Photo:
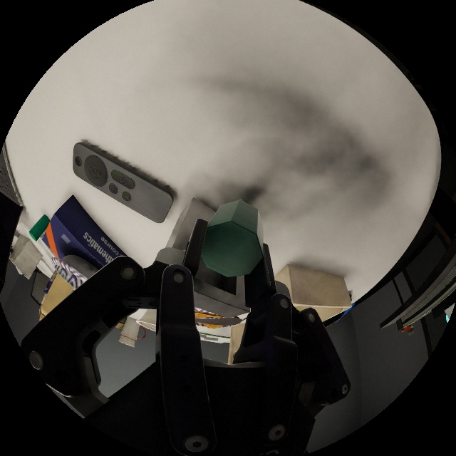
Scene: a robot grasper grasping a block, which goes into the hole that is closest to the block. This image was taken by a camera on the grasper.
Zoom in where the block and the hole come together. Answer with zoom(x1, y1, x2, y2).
zoom(120, 180, 280, 340)
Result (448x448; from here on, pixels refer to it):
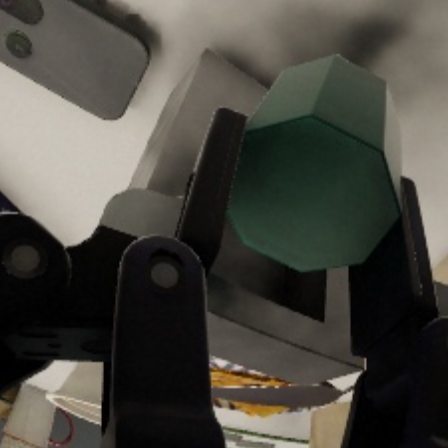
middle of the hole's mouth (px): x=278, y=237
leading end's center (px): x=290, y=209
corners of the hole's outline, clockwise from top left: x=237, y=154, x=330, y=210, x=324, y=323, x=208, y=272
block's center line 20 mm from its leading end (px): x=323, y=152
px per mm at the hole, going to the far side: 2.4
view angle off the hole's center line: 46 degrees
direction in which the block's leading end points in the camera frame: [-0.41, 0.77, 0.49]
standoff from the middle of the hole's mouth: 12.8 mm
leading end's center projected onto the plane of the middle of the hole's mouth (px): x=262, y=228

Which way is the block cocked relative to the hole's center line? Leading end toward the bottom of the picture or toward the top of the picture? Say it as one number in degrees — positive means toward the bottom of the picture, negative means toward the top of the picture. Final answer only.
+19

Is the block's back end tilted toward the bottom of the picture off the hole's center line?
no

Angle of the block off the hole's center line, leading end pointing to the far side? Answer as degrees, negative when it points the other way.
+1

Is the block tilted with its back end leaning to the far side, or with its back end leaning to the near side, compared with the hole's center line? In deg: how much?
1 degree to the near side

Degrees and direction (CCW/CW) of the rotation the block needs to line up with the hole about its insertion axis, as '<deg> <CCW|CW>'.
14 CCW

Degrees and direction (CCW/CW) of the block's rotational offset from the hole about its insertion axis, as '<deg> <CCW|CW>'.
14 CW

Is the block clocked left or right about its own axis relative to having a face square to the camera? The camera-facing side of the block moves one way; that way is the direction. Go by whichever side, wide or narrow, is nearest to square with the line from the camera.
right

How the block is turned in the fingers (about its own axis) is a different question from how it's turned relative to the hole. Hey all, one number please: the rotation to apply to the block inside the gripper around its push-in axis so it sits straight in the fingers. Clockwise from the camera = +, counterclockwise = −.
-13°

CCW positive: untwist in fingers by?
+13°

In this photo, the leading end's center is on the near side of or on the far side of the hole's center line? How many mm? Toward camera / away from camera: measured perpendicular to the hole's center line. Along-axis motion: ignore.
3.7 mm to the near side

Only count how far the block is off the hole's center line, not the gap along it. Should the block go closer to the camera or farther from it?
Farther
